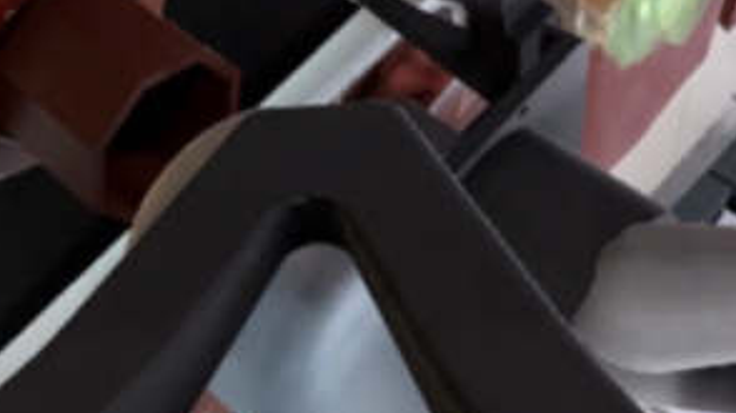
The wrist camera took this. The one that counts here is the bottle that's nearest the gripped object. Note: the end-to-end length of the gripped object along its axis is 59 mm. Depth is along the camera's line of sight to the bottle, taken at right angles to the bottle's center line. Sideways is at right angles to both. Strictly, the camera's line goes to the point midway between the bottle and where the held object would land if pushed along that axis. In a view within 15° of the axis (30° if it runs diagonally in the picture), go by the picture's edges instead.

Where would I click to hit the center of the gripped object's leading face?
(229, 224)
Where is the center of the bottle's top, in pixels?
(168, 140)
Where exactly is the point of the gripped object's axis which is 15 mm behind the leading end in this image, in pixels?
(329, 305)
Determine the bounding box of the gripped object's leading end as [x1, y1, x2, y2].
[119, 104, 328, 336]
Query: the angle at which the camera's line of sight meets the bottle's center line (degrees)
57.3
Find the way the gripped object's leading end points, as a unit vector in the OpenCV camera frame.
[-0.57, -0.42, 0.71]
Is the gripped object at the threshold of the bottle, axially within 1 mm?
No
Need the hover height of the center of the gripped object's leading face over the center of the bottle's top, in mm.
11.0
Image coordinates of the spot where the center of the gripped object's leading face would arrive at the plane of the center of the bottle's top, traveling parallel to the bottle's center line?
(161, 167)
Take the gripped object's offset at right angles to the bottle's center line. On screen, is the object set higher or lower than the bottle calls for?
lower
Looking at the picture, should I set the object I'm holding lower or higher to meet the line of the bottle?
higher
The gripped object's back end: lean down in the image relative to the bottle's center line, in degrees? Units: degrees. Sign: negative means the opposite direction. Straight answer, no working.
-0.2
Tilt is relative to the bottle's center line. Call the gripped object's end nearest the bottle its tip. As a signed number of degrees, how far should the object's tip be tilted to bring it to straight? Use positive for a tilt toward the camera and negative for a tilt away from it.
+9.0°
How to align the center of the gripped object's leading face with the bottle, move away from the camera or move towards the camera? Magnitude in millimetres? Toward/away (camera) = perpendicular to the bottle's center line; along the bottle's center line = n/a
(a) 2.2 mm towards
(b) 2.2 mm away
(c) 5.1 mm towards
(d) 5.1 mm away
a
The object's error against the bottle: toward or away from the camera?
Away
